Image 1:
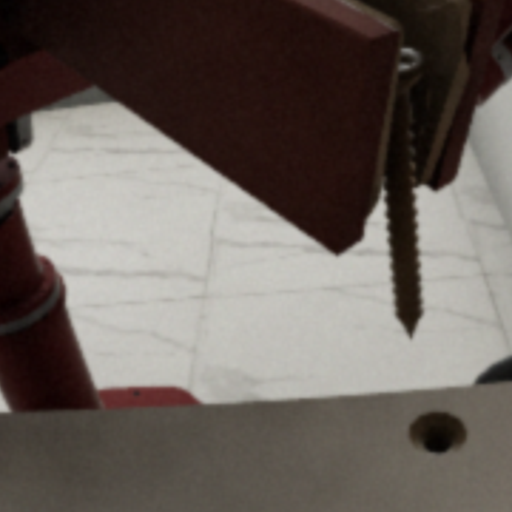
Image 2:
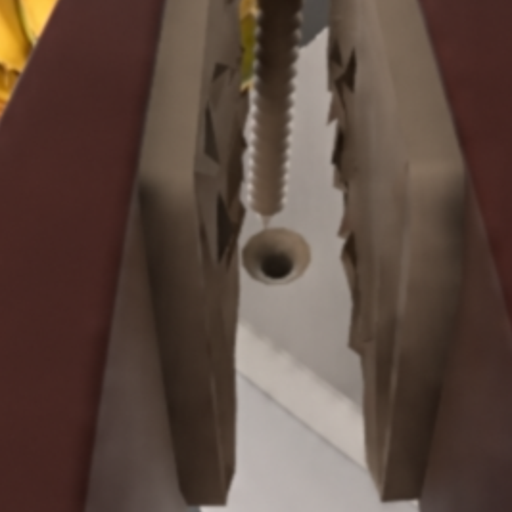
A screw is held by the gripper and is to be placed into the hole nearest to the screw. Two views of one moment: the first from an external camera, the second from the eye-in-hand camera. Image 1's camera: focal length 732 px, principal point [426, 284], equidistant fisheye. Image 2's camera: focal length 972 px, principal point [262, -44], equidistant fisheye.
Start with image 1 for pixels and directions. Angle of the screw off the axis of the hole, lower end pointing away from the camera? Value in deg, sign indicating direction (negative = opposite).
4
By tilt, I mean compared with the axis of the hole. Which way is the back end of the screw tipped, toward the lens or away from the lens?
Toward the lens
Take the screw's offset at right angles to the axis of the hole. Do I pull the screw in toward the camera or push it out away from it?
Pull it in toward the camera, 3.7 mm.
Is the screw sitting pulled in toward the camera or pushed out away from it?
Pushed out away from the camera, 3.7 mm.
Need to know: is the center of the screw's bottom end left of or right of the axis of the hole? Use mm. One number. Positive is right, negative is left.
-3.7
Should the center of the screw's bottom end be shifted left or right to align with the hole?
Right
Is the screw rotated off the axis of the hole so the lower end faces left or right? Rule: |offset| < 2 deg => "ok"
Right
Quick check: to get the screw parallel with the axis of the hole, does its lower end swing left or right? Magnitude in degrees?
Left, 3 deg
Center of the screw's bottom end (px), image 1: [411, 340]
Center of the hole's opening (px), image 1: [437, 433]
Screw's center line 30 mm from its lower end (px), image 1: [394, 123]
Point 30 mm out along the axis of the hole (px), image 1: [446, 243]
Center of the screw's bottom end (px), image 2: [265, 229]
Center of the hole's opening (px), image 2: [276, 255]
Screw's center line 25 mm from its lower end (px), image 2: [276, 48]
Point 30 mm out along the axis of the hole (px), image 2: [262, 69]
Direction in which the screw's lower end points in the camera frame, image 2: [-0.04, 0.77, 0.64]
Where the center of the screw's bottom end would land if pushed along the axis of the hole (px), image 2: [270, 296]
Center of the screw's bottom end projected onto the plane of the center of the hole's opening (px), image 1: [410, 411]
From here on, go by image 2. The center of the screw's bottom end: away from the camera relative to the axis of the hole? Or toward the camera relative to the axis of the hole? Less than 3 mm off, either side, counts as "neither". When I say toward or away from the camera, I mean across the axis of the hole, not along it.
Toward
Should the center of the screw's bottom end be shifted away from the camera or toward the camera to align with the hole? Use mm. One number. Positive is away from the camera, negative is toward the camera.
5.1
